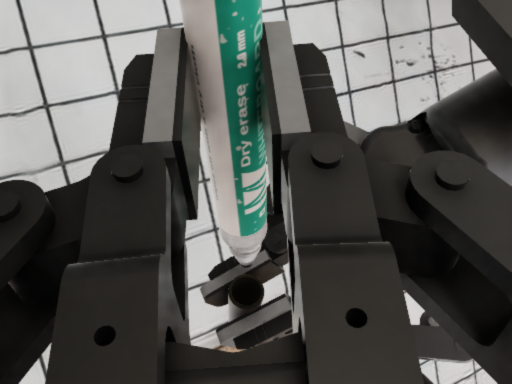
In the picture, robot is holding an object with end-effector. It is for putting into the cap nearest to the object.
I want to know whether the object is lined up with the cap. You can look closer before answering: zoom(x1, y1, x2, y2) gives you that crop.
zoom(190, 210, 330, 350)
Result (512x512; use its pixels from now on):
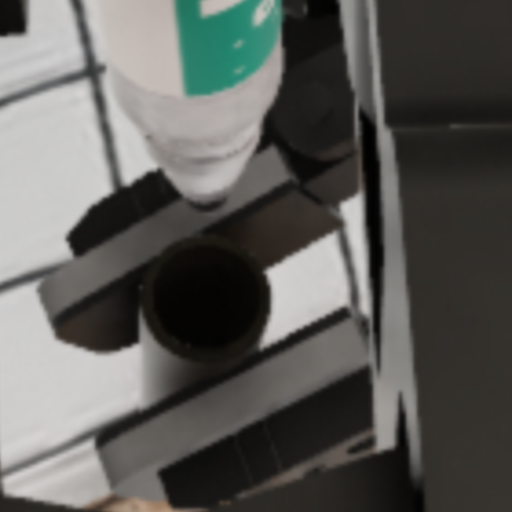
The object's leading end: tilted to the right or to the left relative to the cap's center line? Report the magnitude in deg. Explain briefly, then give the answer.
Leading end at (208, 208)
30 mm back along its center line: (193, 58)
If it were straight, that would be at (227, 77)
The difference has a component of 36.2 px to the left
At about 11.23 px/mm, that's 36.2 / 11.23 = 3.2 mm
Its back end leans asin(3.2 / 30) = 6° that way, so its leading end points to the right
Final answer: Right, 6 degrees
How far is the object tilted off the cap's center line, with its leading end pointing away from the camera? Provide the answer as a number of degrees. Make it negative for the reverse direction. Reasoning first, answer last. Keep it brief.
If it were straight, the object would be seen about 23° from end-on
It's seen about 26° from end-on
Its back end leans 26 - 23 = 3° further from the camera, so its leading end points nearer to the camera
Final answer: -3
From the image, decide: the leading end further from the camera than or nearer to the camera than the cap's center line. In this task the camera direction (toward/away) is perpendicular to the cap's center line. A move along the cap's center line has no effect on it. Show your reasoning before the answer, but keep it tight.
Leading end at (208, 208), cap at (206, 295)
Gap along the axis ≈ 37.9 mm
Pushed straight in, it lands at (191, 332)
Its miss has a component of 37.9 px nearer to the camera
Scale that way ≈ 8.03 px/mm
Offset = 37.9 / 8.03 = 4.7 mm
Final answer: Nearer
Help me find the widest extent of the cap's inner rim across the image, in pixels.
108 px
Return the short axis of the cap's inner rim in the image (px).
102 px
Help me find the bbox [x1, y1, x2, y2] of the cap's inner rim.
[152, 245, 260, 348]
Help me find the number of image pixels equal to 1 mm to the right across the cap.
8.3
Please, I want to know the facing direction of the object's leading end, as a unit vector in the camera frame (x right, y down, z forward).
[0.03, 0.56, 0.83]
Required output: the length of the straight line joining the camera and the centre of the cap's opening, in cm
23.6 cm
